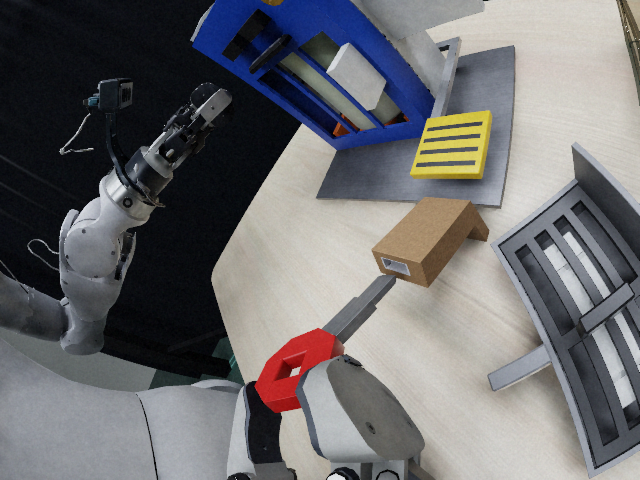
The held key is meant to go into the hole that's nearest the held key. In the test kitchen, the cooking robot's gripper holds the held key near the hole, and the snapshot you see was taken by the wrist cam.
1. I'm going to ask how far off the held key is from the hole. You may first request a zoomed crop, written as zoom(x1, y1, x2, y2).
zoom(310, 240, 460, 390)
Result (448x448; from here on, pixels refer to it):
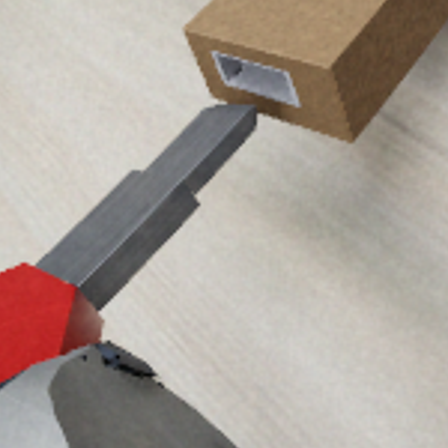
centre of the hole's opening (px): (254, 78)
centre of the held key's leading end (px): (239, 107)
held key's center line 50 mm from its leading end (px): (34, 318)
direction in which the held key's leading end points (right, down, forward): [0.71, -0.60, 0.37]
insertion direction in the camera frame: [0.71, -0.59, 0.37]
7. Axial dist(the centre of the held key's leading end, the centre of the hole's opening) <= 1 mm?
no
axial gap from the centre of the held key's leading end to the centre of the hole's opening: 6.1 mm
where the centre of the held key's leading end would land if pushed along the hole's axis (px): (260, 84)
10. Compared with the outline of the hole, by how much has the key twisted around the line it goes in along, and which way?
Anticlockwise, 16°.
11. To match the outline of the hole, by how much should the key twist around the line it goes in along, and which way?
Clockwise, 16°.
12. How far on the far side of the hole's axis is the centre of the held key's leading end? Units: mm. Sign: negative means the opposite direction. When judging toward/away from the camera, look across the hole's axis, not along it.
0.1
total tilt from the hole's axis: 1 deg
